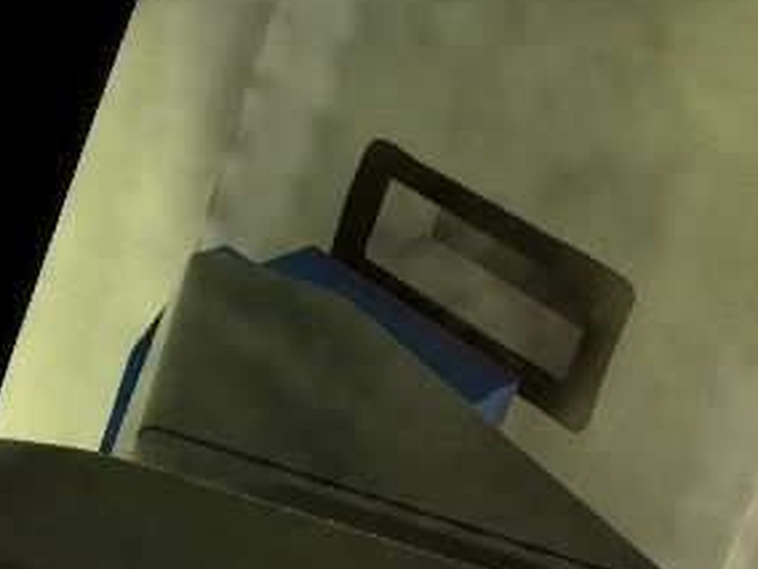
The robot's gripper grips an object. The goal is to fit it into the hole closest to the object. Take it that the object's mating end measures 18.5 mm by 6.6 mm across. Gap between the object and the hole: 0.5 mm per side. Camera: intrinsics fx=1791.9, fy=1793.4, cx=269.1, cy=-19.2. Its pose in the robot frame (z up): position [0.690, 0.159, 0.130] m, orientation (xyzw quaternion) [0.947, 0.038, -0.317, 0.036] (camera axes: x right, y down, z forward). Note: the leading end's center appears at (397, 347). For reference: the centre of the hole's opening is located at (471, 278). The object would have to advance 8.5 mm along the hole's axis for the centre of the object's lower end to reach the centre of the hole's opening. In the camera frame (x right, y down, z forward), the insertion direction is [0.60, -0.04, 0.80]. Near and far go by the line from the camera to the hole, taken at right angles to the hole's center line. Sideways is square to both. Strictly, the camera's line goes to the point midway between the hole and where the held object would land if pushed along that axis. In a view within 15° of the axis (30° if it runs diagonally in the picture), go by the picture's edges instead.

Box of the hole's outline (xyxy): [356, 173, 597, 389]
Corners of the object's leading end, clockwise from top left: (312, 243), (521, 377), (488, 457), (285, 319)
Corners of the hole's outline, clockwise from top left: (386, 173), (597, 299), (561, 389), (356, 259)
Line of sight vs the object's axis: 35°
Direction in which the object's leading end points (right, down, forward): [0.58, -0.08, 0.81]
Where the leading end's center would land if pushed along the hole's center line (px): (460, 324)
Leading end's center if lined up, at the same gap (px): (409, 299)
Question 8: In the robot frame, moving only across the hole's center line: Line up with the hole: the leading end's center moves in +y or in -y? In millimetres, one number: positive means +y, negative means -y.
3.7
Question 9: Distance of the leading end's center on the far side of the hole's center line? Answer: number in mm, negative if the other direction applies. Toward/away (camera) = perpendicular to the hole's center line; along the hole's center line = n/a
2.3
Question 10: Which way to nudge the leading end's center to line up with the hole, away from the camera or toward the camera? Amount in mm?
Toward, 2.3 mm
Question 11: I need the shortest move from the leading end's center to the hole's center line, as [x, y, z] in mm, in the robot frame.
[0.7, 3.7, 0.0]
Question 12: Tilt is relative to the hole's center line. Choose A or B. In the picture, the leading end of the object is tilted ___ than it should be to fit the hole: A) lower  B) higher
B
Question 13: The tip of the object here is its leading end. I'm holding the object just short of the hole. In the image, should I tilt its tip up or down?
Down
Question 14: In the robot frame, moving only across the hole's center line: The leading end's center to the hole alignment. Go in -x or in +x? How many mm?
+x, 0.7 mm
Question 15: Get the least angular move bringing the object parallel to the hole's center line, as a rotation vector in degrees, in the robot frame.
[-2, -2, 0]
